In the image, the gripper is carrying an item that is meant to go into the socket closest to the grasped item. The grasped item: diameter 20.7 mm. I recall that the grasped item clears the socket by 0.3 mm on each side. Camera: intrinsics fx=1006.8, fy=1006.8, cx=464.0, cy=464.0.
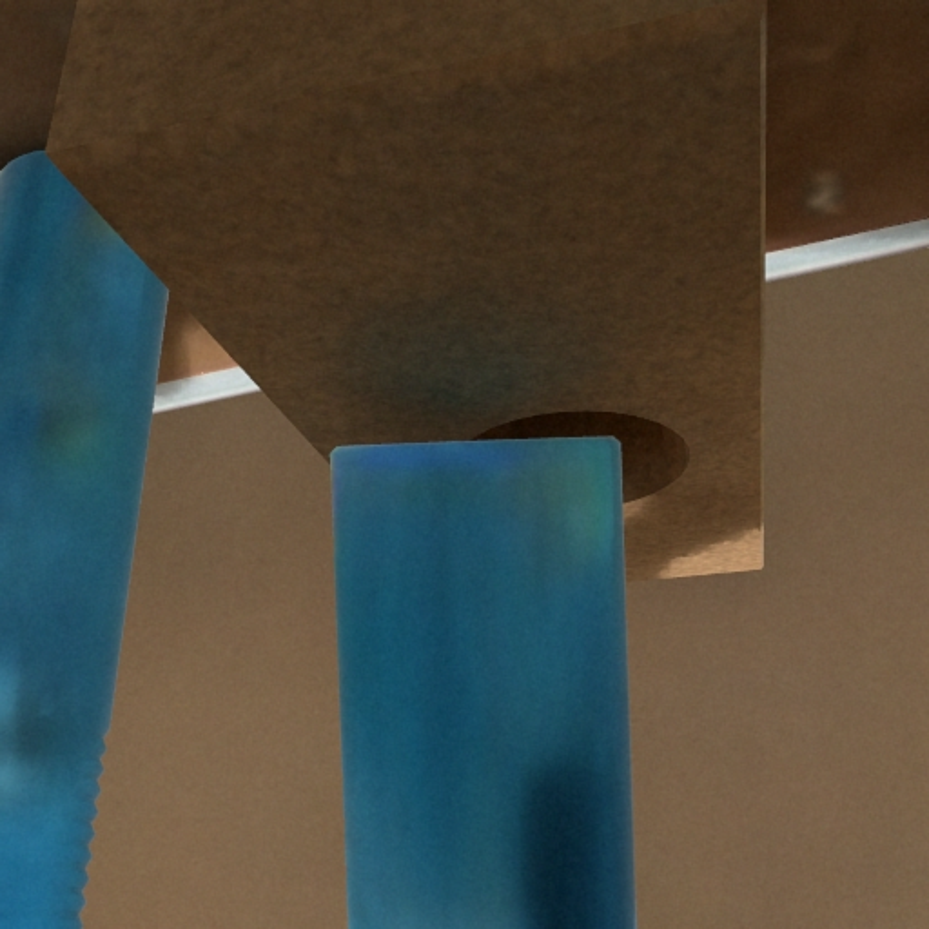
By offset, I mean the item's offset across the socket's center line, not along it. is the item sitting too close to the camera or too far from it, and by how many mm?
too close to the camera, 18.5 mm

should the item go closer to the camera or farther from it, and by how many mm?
farther from the camera, 18.5 mm

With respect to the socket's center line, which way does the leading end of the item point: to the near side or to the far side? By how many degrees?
Near side, 26.2°

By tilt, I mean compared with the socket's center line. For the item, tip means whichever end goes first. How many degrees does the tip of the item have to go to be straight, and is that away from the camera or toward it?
26.2°, away from the camera
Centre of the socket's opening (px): [569, 466]
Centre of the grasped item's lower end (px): [474, 441]
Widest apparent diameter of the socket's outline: 237 px
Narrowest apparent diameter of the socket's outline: 100 px
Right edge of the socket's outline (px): [689, 461]
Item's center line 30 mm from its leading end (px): [489, 855]
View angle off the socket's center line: 65.2°
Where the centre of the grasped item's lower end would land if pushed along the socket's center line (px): [473, 366]
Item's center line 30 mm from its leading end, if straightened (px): [483, 894]
